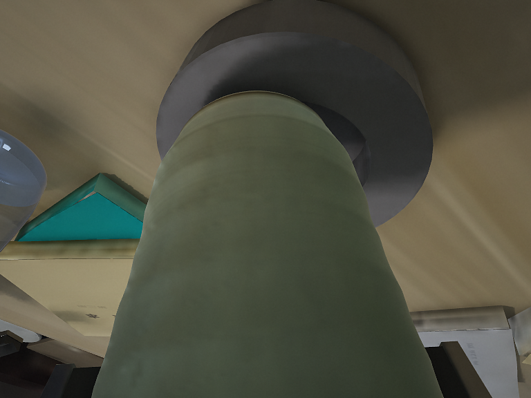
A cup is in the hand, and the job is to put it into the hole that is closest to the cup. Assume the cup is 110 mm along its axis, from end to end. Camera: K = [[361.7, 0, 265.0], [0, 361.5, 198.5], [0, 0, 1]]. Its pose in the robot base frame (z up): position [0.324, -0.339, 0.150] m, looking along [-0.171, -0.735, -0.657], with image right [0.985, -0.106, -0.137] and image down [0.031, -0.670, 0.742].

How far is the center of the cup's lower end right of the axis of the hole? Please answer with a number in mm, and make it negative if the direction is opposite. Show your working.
Leading end at (253, 152), hole at (287, 167)
Gap along the axis ≈ 10.5 mm
Pushed straight in, it lands at (257, 137)
Its miss has a component of 35.5 px left
Scale that way ≈ 2.21 px/mm
Offset = 35.5 / 2.21 = 16.1 mm
Final answer: -16.1
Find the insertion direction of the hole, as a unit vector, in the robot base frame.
[0.00, 0.00, -1.00]
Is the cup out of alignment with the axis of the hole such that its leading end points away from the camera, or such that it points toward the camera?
away
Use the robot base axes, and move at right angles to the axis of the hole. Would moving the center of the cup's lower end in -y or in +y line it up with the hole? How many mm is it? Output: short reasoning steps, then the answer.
Move right ≈ 16.1 mm, along [0.97, -0.23, 0.00]
Move away from the camera ≈ 14.4 mm, along [-0.23, -0.97, 0.00]
y: 16.1 × -0.23 + 14.4 × -0.97 = -17.7 mm
Final answer: -y, 17.7 mm
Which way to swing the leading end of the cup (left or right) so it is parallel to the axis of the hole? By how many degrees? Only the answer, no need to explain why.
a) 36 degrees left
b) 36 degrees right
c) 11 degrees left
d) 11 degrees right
d
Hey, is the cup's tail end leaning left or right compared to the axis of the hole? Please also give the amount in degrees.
right, 11 degrees
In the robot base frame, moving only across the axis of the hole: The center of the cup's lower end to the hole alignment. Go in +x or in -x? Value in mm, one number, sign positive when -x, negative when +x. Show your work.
Move right ≈ 16.1 mm, along [0.97, -0.23, 0.00]
Move away from the camera ≈ 14.4 mm, along [-0.23, -0.97, 0.00]
x: 16.1 × 0.97 + 14.4 × -0.23 = 12.3 mm
Final answer: -12.3
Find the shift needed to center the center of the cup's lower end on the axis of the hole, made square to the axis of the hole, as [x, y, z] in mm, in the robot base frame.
[12.3, -17.7, 0.0]
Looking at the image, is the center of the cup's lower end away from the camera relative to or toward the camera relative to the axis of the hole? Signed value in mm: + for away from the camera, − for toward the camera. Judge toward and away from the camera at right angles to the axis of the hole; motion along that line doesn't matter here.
-14.4
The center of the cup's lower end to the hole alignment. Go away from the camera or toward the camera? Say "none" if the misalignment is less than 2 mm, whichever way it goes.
away
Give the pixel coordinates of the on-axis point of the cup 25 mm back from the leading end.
(255, 196)
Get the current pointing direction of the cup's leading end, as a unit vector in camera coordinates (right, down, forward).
[-0.06, -0.74, 0.67]
